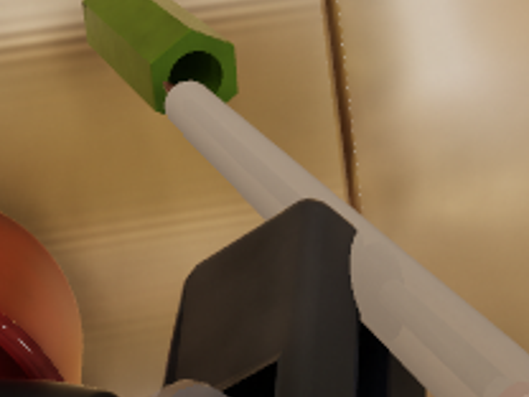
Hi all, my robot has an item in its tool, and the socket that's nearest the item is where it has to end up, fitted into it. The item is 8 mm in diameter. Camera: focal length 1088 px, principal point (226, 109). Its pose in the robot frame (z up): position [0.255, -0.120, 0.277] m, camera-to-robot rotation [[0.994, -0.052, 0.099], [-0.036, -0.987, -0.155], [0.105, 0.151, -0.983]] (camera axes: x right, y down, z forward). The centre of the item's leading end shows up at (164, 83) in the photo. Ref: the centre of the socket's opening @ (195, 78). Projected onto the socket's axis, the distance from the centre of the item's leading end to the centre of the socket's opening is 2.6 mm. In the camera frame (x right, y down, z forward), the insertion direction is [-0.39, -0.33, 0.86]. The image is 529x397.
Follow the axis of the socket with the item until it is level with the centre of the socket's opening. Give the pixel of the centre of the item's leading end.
(159, 78)

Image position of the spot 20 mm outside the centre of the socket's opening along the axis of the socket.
(239, 115)

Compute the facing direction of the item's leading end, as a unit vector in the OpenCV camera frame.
[-0.29, -0.25, 0.92]

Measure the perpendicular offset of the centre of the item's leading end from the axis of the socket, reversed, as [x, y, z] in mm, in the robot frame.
[6.6, -0.6, -2.1]

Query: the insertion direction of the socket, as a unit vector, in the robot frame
[-0.28, 0.21, -0.94]

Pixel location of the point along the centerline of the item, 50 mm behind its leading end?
(254, 166)

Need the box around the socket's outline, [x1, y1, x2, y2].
[168, 50, 222, 106]

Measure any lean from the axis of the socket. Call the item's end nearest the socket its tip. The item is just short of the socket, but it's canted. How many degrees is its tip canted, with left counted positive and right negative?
-5°

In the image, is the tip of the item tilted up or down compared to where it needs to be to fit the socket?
down

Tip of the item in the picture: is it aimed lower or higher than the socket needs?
lower

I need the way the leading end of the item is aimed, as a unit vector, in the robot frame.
[-0.19, 0.11, -0.98]

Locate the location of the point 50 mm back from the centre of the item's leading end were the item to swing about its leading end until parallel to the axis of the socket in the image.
(288, 196)

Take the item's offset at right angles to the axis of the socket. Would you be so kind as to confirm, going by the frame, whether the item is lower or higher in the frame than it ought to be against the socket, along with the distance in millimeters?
Higher, 1.0 mm
